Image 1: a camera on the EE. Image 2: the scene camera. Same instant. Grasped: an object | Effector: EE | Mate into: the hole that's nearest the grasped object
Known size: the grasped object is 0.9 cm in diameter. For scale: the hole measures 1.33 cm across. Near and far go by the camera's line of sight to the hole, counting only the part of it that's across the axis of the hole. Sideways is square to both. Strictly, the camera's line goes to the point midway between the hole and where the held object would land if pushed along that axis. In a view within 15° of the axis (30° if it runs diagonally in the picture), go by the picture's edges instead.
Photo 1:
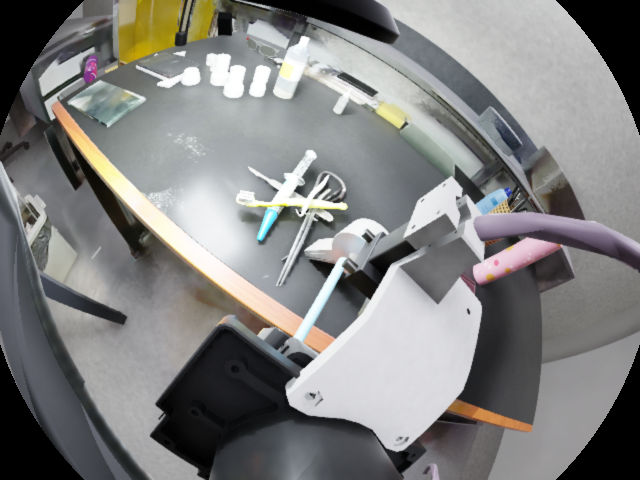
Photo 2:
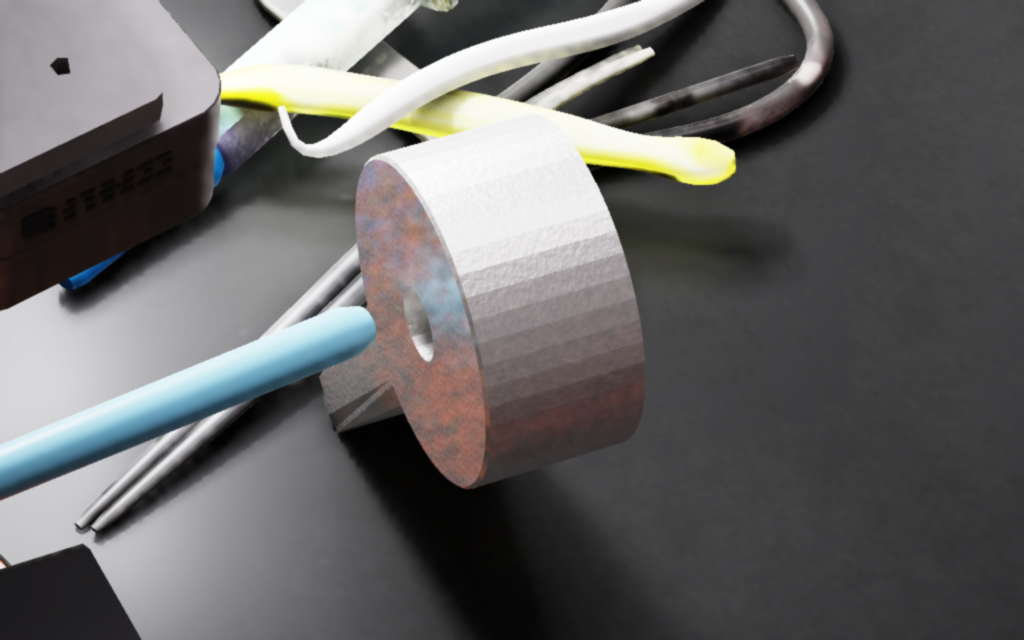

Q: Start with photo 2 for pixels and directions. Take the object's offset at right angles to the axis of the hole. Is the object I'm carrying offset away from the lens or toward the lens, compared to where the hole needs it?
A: It's offset away from the lens.

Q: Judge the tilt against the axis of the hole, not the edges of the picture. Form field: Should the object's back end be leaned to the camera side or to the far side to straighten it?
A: The back end should be leaned 17° to the far side.

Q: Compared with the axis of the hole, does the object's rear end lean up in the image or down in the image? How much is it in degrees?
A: Down, 5°

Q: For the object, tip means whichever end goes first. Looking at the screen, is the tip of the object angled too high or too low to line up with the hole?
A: Too high
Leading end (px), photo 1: [343, 259]
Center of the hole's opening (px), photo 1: [354, 258]
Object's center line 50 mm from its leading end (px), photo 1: [322, 297]
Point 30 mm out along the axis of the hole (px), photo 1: [335, 276]
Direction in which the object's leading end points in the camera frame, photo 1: [0.42, -0.57, 0.71]
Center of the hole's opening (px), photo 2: [418, 323]
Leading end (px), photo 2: [364, 325]
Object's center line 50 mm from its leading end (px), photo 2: [122, 423]
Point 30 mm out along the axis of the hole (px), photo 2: [253, 371]
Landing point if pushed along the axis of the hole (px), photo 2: [403, 313]
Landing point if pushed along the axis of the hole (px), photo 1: [348, 255]

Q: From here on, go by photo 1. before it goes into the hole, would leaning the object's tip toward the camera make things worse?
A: no

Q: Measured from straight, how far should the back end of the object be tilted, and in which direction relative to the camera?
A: 9°, away from the camera
